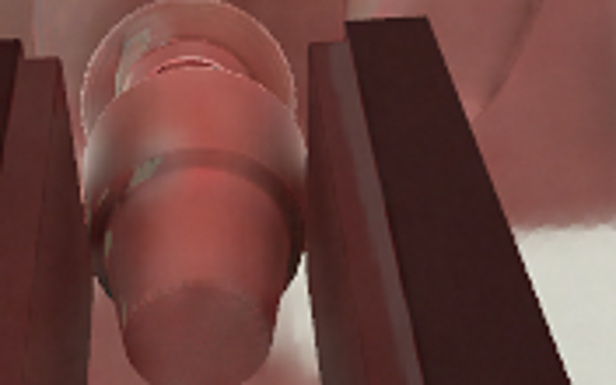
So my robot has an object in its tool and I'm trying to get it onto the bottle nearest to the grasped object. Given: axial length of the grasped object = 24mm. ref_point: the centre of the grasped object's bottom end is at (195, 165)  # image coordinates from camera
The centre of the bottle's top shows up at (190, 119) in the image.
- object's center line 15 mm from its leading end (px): (197, 265)
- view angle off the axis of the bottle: 6.1°
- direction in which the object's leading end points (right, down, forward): [-0.07, -0.31, 0.95]
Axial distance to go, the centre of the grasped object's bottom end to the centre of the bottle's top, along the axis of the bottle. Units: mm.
Hard to tell from nearly end-on: about 27 to 42 mm. A look from the side would help.
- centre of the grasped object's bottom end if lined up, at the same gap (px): (192, 162)
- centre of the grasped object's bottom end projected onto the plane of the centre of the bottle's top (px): (192, 122)
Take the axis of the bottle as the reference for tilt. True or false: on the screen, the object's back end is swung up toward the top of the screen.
False
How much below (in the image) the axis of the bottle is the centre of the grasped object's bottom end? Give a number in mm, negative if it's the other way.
0.3
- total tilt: 21.4°
